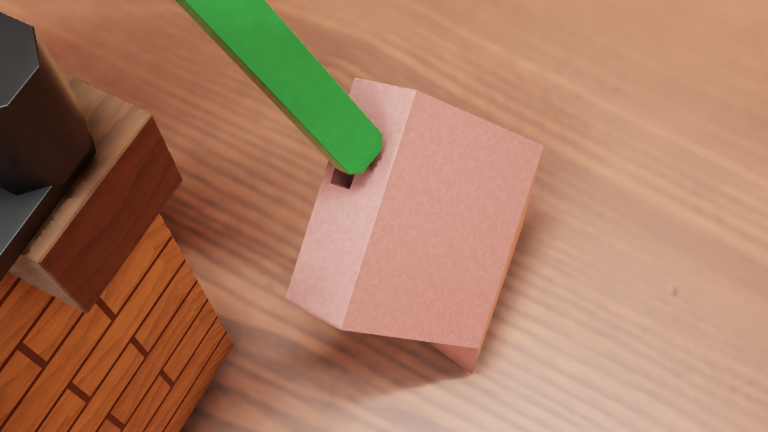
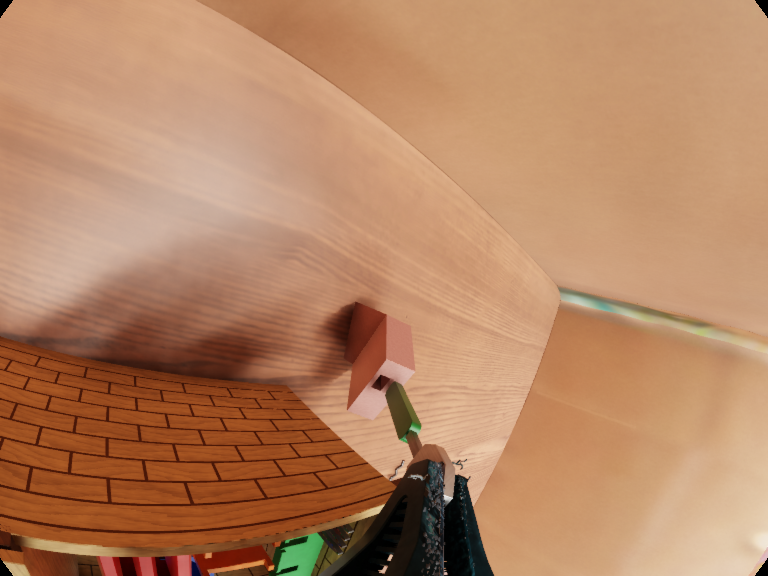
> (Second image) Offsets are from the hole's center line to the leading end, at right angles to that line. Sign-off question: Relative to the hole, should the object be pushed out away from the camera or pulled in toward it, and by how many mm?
In toward the camera, 3.0 mm
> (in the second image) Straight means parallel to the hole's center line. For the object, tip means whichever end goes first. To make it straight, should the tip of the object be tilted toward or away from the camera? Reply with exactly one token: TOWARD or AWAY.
TOWARD
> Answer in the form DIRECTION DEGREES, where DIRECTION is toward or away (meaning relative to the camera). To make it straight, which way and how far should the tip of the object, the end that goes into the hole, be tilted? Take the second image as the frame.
toward 24
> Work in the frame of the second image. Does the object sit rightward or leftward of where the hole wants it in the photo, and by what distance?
Rightward, 8.1 mm
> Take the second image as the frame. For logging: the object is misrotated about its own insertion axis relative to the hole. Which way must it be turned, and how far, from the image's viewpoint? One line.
counterclockwise 5 degrees
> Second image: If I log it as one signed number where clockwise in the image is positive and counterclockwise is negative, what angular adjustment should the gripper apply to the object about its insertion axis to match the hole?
-5°
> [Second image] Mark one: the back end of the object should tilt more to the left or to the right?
left
